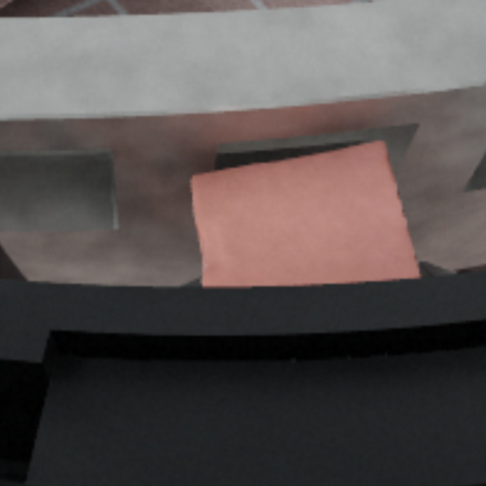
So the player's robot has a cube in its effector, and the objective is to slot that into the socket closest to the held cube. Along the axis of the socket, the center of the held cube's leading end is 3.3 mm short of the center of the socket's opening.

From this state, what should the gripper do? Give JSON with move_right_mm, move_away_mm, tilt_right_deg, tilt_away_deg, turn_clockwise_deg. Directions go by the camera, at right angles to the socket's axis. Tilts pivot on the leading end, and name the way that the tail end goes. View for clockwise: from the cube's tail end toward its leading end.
{"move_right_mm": 3.0, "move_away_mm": 0.2, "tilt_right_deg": 1, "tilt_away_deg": 3, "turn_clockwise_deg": 13}

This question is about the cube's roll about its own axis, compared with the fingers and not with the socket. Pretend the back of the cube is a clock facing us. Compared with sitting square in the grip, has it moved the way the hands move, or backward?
It has moved backward, 2.7°.

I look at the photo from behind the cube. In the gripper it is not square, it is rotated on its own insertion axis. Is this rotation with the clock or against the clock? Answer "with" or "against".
against
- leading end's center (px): (295, 196)
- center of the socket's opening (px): (308, 178)
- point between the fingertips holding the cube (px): (315, 287)
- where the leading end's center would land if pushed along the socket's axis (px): (292, 181)
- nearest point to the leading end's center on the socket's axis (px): (311, 193)
